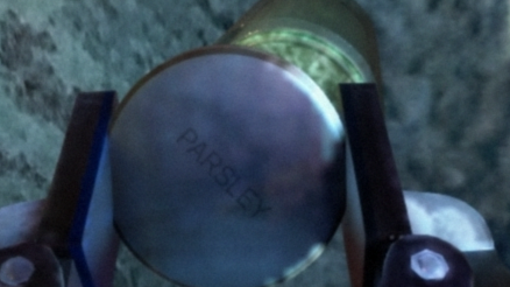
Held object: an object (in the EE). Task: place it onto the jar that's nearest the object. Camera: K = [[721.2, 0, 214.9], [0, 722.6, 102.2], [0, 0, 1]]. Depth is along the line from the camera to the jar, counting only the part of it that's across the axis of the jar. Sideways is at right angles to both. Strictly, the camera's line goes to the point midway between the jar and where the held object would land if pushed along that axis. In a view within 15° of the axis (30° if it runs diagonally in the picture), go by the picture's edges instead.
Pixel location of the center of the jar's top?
(278, 128)
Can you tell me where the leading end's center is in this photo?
(227, 160)
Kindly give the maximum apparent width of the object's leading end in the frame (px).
232 px
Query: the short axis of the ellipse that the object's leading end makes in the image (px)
227 px
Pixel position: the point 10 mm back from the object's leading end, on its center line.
(225, 171)
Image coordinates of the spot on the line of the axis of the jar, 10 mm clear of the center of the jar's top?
(273, 143)
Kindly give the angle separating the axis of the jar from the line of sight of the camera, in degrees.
19°
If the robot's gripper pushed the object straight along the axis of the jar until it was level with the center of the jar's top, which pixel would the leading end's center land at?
(237, 139)
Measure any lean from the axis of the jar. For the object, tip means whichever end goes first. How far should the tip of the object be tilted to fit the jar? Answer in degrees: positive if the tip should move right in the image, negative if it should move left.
+4°
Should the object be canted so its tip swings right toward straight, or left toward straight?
Right
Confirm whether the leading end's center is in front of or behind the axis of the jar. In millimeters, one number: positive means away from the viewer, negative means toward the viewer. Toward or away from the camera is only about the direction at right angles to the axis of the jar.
6
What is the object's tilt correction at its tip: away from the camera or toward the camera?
The tip needs 12° toward the camera.
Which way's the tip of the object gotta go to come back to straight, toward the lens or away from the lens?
Toward
